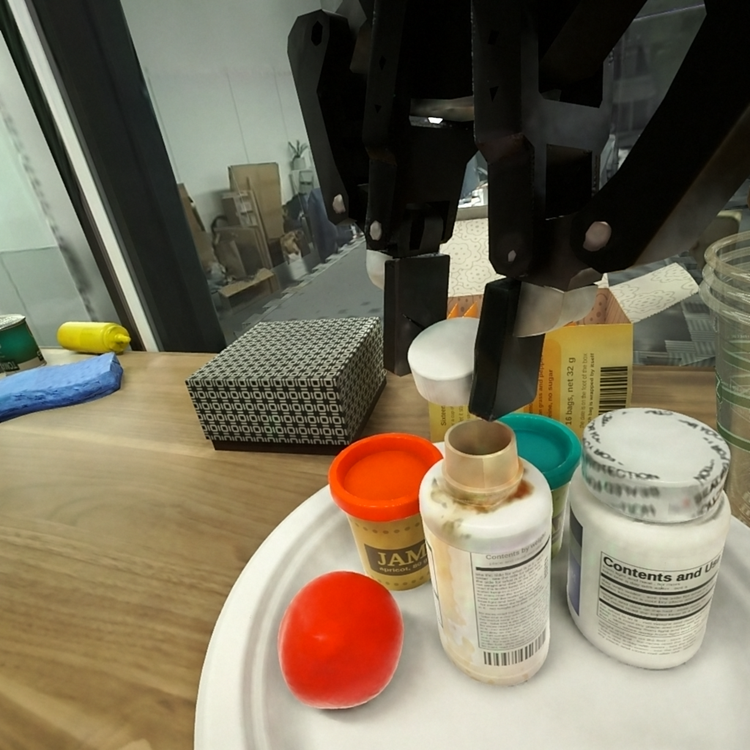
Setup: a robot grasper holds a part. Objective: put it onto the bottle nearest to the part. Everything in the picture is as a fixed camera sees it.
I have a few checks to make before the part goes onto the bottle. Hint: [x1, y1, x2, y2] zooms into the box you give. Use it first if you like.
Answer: [340, 260, 560, 480]
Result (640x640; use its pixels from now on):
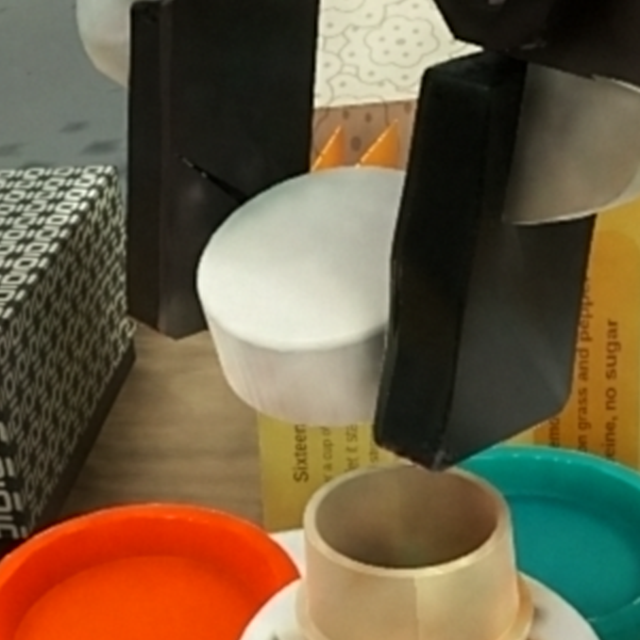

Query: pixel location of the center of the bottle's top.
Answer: (404,513)

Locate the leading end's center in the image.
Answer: (349,330)

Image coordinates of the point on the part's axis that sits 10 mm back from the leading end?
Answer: (328,258)

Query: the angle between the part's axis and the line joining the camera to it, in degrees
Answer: 46.9°

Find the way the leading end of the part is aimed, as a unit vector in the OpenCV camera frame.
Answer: [0.32, 0.70, 0.64]

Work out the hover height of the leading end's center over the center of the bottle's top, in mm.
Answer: 20 mm

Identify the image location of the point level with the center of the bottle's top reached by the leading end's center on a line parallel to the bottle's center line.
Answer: (360,489)

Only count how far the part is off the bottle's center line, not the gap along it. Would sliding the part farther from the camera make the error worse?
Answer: Yes

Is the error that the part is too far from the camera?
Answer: Yes

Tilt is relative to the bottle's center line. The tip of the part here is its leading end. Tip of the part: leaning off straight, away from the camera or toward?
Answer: Away
